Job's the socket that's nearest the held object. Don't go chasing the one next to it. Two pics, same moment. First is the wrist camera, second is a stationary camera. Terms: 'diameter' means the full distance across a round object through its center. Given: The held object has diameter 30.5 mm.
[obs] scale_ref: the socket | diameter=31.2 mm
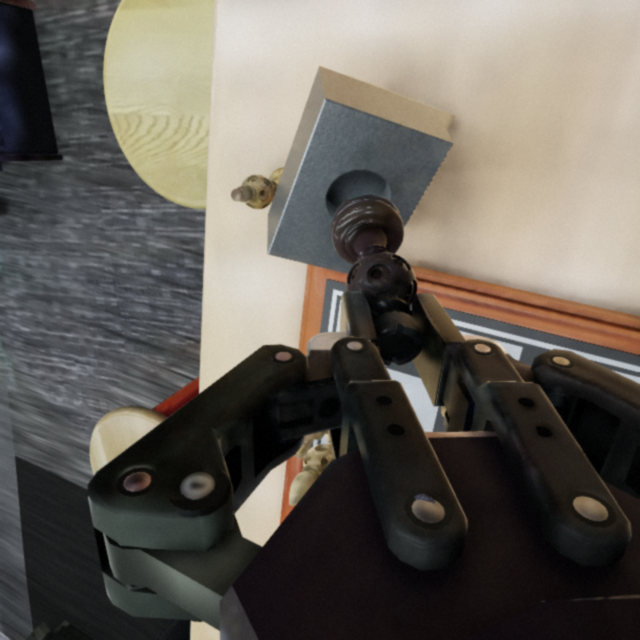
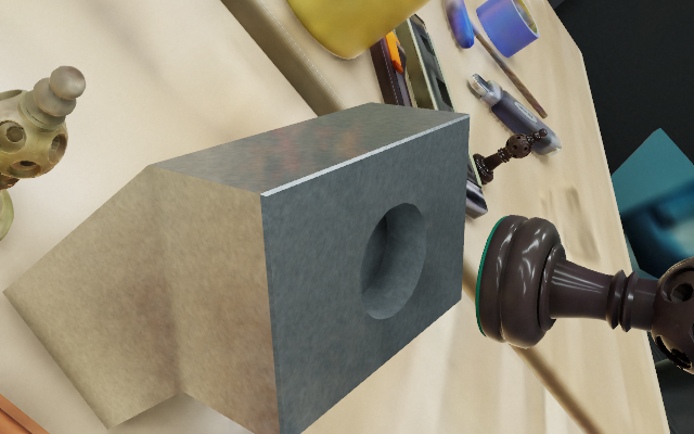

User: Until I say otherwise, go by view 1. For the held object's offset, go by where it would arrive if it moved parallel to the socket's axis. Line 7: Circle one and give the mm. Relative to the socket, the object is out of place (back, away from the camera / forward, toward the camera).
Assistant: Forward, toward the camera, 4.4 mm
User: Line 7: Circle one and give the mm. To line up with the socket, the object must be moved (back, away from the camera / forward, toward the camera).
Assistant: Back, away from the camera, 4.4 mm
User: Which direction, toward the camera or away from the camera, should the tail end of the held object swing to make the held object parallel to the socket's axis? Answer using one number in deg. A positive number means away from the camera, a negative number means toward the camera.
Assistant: 6.3
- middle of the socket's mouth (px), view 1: [358, 199]
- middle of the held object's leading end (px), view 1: [365, 224]
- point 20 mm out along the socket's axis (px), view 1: [363, 224]
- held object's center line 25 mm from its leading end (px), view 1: [373, 256]
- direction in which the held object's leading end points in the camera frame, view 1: [-0.05, -0.64, 0.76]
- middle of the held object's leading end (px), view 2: [497, 276]
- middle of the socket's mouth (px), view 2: [395, 261]
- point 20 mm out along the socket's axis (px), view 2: [464, 282]
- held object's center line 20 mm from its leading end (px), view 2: [584, 292]
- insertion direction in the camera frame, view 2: [-0.79, -0.21, 0.58]
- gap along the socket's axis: 26.7 mm
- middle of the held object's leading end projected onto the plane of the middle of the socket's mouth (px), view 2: [404, 249]
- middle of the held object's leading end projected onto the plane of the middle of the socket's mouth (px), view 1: [357, 191]
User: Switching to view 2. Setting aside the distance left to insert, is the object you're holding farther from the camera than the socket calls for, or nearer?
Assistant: Farther
